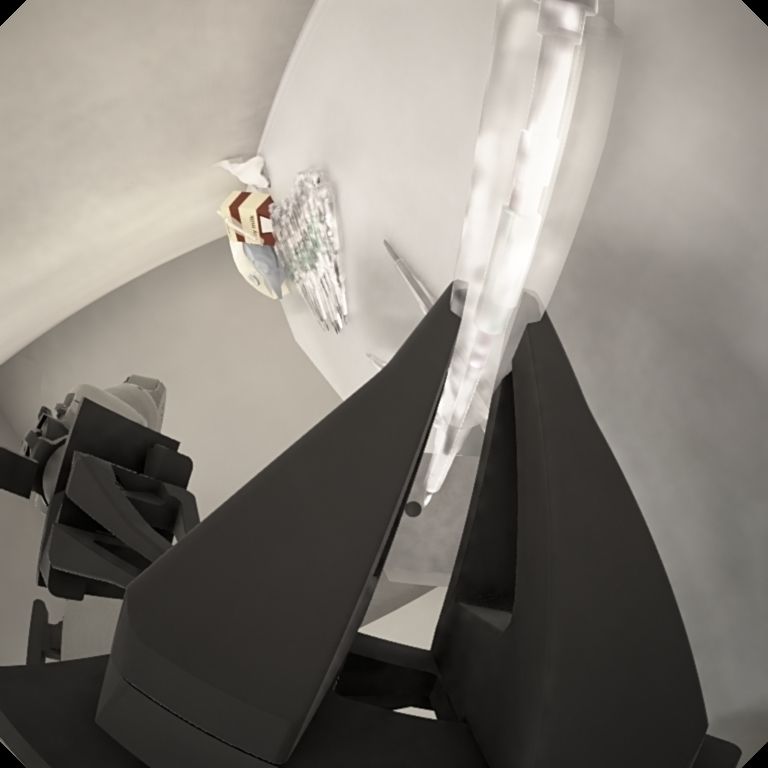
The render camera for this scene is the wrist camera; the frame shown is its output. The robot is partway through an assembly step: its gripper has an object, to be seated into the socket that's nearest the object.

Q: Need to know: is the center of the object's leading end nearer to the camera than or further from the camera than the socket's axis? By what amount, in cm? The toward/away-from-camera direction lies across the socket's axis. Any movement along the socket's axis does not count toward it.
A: Nearer, 0.14 cm
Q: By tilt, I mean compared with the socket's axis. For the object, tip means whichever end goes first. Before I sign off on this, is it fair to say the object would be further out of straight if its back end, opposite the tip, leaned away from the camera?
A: Yes
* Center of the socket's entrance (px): (413, 509)
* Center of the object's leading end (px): (425, 502)
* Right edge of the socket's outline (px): (421, 510)
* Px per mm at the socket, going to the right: 2.4
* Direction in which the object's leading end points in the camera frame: [-0.05, 0.64, 0.76]
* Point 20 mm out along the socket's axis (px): (414, 493)
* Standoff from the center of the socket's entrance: 1.52 cm
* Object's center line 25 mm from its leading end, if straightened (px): (428, 478)
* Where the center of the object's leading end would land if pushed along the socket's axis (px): (423, 513)
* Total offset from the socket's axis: 0.47 cm
